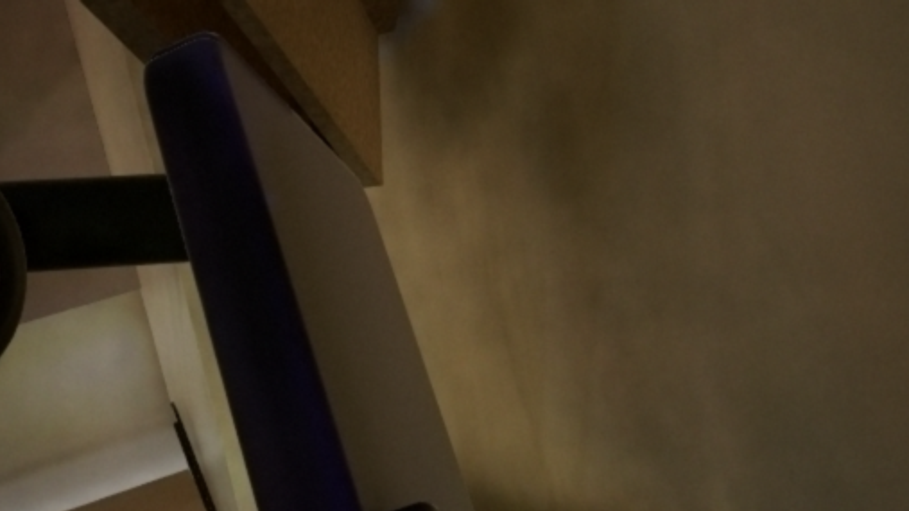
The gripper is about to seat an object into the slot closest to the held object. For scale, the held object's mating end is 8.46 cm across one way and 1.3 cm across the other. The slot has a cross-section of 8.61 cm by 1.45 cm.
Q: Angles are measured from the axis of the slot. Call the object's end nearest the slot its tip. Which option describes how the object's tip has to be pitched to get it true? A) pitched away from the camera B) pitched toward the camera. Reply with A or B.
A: B
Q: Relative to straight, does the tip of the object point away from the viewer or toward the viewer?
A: away
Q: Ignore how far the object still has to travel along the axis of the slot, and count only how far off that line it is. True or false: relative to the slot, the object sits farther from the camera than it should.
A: False
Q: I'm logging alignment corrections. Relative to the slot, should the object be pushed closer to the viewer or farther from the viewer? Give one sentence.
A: It should be pushed farther from the viewer.
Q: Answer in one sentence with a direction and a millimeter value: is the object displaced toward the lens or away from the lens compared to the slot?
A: It is displaced 25.0 mm toward the lens.
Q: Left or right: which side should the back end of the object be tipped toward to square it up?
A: Left
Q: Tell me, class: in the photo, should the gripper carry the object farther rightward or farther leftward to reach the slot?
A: It should carry it farther leftward.
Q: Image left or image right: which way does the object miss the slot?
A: Image right
